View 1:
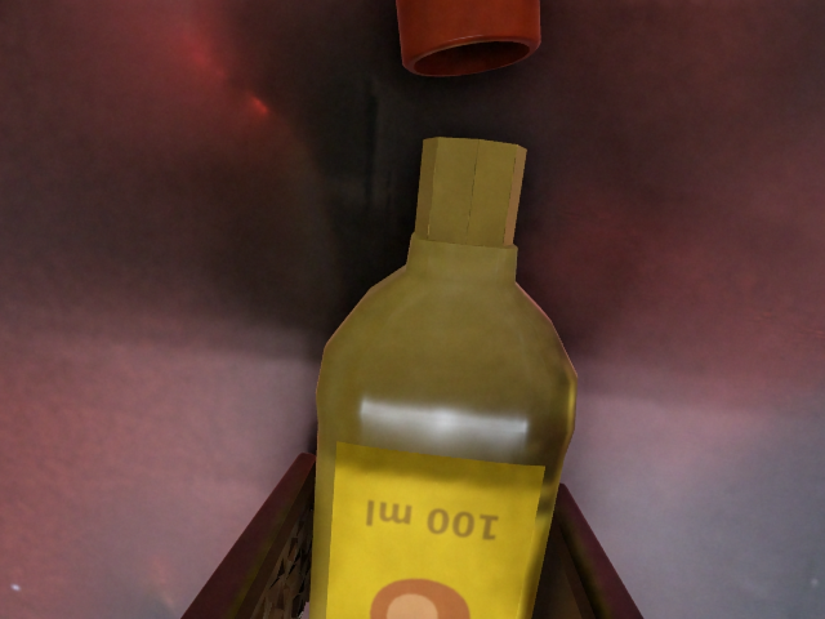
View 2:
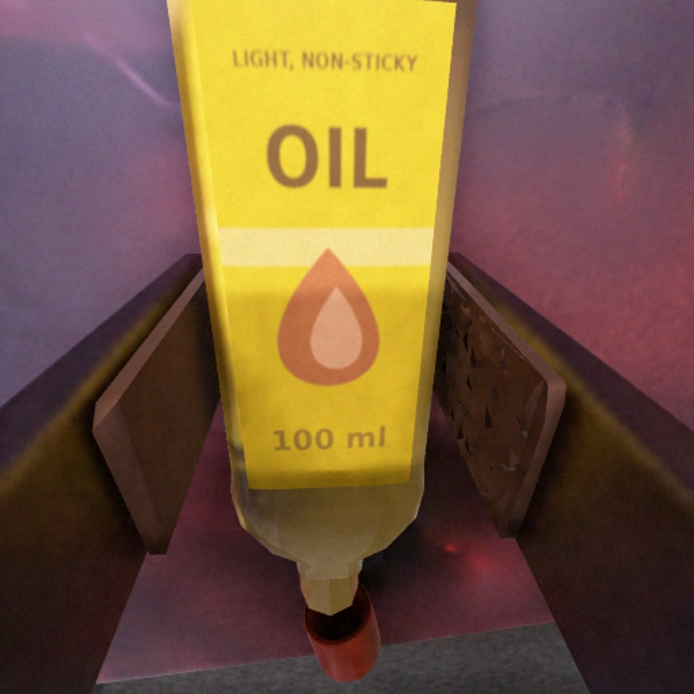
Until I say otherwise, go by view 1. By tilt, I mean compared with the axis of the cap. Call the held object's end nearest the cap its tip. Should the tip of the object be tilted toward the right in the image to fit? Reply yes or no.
no
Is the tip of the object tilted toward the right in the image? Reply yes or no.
yes
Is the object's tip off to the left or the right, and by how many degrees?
The right, 12°
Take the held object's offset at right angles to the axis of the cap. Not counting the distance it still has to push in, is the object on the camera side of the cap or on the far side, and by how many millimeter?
On the camera side, 2 mm.
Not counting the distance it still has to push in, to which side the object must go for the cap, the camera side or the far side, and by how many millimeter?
To the far side, 2 mm.
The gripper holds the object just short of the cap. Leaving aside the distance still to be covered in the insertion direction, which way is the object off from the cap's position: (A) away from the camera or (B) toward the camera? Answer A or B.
B
